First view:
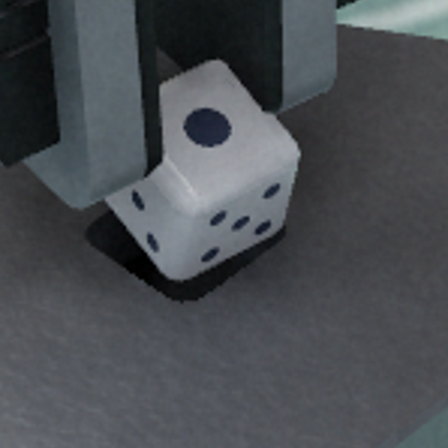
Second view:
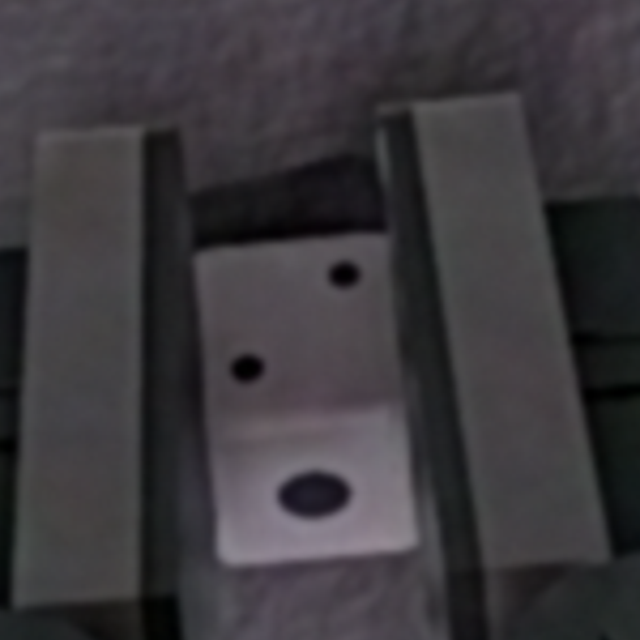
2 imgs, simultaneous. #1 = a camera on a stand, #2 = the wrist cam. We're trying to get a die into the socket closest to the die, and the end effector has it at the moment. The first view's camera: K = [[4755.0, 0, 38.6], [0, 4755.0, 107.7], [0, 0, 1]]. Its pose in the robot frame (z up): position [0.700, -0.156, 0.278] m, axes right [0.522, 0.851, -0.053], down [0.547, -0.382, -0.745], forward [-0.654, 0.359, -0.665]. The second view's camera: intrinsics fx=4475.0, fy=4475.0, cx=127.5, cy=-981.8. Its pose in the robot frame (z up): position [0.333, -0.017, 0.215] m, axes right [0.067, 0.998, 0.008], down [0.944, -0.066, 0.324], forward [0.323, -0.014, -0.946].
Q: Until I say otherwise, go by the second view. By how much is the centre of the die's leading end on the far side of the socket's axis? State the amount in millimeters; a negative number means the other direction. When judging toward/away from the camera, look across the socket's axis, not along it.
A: 0.2

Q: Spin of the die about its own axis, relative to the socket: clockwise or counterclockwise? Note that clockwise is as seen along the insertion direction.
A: clockwise

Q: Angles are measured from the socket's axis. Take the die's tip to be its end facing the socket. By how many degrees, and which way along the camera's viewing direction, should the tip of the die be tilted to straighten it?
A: 15.3° away from the camera

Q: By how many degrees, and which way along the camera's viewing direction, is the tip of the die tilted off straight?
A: 15.3° toward the camera
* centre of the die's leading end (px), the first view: (189, 211)
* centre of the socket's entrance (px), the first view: (185, 231)
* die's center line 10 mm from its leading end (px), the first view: (205, 138)
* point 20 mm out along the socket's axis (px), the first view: (177, 40)
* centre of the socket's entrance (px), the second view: (289, 276)
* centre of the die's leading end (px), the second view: (298, 304)
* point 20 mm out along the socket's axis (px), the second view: (308, 531)
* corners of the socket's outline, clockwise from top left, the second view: (138, 205), (376, 145), (439, 347), (205, 405)
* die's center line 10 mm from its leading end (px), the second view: (312, 469)
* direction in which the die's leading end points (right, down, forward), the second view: [-0.04, -0.56, 0.83]
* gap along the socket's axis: 2.1 mm
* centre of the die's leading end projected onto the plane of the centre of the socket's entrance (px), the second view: (296, 279)
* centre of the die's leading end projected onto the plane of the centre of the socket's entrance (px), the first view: (190, 231)
